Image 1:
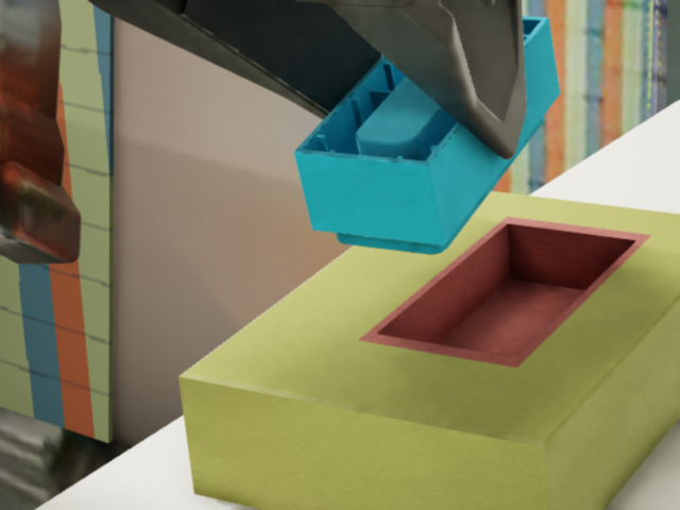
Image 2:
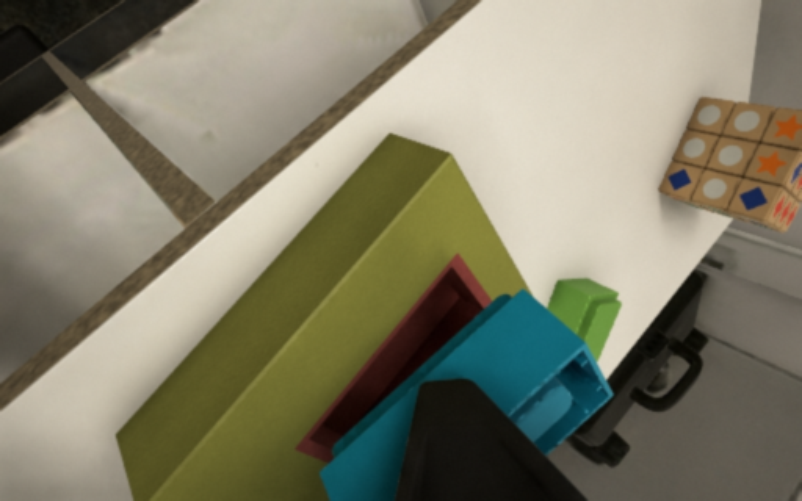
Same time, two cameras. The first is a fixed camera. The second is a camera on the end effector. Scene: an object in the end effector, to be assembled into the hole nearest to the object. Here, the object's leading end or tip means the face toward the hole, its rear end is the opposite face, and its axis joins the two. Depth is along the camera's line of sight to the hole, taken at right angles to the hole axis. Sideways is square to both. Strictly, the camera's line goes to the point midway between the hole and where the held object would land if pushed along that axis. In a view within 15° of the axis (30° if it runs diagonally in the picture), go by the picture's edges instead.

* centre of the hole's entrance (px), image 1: (511, 285)
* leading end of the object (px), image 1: (444, 178)
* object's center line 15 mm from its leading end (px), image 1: (432, 119)
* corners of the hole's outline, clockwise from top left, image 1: (375, 333), (507, 223), (636, 240), (516, 357)
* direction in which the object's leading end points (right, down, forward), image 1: [0.19, 0.83, 0.53]
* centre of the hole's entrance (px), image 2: (408, 370)
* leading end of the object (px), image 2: (439, 388)
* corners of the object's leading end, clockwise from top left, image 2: (325, 450), (505, 288), (536, 334), (382, 474)
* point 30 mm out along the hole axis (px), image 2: (476, 431)
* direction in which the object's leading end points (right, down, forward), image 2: [-0.46, -0.51, 0.73]
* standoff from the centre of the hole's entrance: 23 mm
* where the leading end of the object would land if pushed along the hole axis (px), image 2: (388, 343)
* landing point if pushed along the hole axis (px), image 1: (450, 271)

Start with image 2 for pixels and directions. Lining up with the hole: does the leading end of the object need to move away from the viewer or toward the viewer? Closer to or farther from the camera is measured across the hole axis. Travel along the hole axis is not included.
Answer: away

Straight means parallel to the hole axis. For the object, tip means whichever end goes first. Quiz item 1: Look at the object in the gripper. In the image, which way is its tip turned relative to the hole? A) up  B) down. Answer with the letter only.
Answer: A

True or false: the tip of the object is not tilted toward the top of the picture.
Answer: False

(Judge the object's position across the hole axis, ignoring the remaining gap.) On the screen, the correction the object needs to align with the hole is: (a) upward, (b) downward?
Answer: (b) downward
